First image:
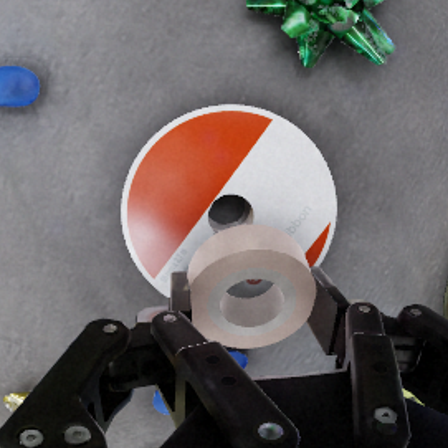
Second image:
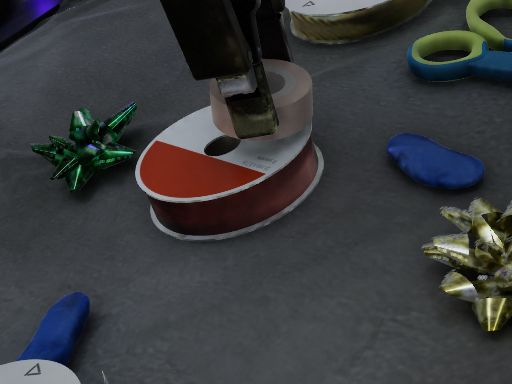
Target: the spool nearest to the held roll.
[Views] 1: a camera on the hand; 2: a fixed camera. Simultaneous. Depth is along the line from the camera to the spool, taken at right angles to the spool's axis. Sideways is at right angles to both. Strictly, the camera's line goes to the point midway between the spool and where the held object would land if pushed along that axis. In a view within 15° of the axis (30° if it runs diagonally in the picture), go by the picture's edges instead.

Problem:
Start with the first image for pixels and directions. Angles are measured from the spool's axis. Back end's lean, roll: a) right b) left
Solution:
b
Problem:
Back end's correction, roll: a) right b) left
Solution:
a
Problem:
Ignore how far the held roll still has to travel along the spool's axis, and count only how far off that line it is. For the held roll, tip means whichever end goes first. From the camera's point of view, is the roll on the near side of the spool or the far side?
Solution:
The far side.
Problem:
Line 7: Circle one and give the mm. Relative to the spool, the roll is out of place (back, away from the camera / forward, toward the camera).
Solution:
Back, away from the camera, 25.5 mm
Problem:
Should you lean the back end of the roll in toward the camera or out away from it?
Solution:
toward
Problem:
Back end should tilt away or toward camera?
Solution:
toward
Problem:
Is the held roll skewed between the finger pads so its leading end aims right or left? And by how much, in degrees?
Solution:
right, 3 degrees
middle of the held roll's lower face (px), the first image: [247, 275]
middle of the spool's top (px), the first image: [231, 217]
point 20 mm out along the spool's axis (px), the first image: [235, 229]
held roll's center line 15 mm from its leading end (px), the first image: [251, 297]
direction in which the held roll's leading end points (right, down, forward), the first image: [0.07, -0.47, 0.88]
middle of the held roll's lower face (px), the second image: [262, 114]
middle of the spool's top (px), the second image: [222, 144]
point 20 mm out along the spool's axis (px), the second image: [210, 113]
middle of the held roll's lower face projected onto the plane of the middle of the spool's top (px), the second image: [267, 129]
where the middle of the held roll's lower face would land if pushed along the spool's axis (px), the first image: [245, 268]
